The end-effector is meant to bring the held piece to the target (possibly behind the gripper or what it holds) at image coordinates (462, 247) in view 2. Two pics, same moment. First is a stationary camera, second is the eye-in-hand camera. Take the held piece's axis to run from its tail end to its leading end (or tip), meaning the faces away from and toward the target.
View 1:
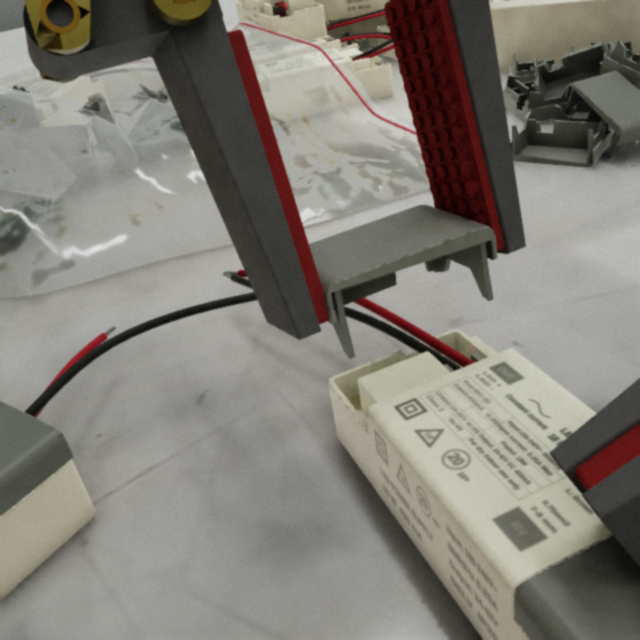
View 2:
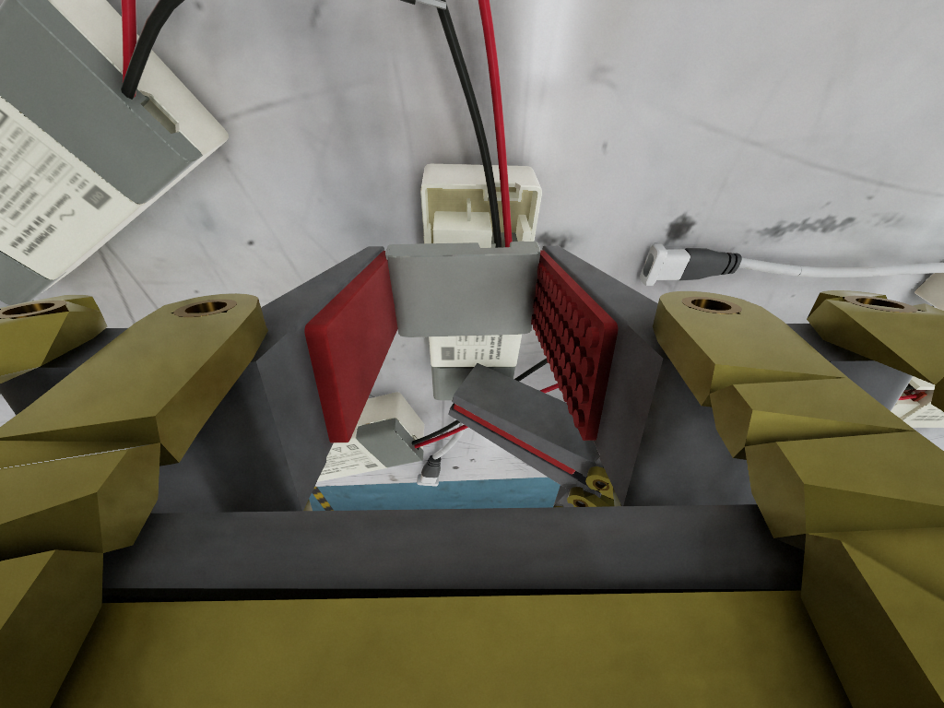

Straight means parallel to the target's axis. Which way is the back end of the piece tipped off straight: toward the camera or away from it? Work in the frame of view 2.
The back end is tipped toward the camera.
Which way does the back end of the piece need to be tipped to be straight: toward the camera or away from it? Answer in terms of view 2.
The back end needs to be tipped away from the camera.
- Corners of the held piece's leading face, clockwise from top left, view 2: x=401, y=242, x=523, y=239, x=518, y=304, x=410, y=307
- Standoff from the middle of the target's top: 18.2 mm
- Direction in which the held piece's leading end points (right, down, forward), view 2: [-0.03, -0.62, 0.79]
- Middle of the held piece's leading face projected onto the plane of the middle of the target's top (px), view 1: x=404, y=376
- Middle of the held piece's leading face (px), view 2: x=463, y=275
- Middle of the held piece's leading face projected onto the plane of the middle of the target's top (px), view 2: x=462, y=245
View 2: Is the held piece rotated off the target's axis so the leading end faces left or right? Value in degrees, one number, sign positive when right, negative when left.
0
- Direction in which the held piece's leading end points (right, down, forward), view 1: [0.20, 0.88, 0.43]
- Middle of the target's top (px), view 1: x=405, y=377
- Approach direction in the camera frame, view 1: [0.15, 0.83, 0.54]
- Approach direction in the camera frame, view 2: [-0.03, -0.71, 0.70]
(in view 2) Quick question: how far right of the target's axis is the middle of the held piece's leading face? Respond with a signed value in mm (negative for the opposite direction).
0.1
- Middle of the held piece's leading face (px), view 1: x=398, y=311
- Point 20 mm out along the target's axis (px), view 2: x=463, y=279
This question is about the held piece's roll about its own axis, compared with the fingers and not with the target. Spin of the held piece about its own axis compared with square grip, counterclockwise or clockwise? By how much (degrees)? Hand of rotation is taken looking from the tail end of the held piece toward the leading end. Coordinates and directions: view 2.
1° counterclockwise
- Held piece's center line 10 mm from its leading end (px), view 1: x=391, y=271
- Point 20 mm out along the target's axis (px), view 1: x=398, y=306
